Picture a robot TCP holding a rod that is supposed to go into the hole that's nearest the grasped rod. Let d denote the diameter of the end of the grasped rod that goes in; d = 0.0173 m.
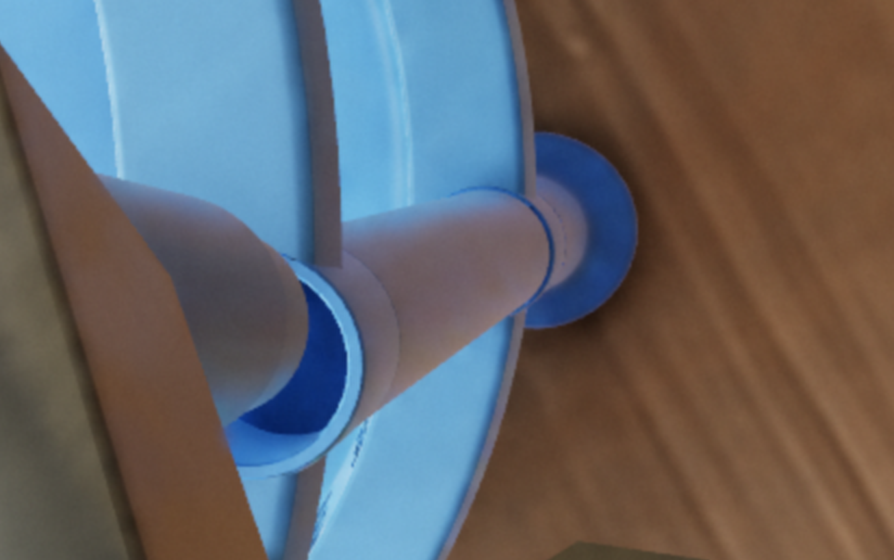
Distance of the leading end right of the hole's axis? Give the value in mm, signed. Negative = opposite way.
0.5
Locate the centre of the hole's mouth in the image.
(244, 363)
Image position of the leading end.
(215, 322)
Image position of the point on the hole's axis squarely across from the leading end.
(209, 380)
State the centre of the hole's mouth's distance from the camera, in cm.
29.4 cm
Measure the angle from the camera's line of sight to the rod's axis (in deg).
14°
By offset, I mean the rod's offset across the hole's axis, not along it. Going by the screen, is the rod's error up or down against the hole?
The error is up on the screen.
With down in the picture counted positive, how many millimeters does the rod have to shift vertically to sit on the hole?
5.3 mm
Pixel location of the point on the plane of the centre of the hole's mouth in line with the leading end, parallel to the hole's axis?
(250, 309)
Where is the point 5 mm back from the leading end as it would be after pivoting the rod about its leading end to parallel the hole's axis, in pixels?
(205, 326)
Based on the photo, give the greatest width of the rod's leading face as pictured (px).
190 px
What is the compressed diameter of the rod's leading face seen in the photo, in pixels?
187 px
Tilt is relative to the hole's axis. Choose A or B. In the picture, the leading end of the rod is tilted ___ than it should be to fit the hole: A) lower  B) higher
A
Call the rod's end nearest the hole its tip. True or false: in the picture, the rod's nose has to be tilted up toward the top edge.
True
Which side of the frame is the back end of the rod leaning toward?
Left
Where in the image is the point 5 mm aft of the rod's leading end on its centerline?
(201, 321)
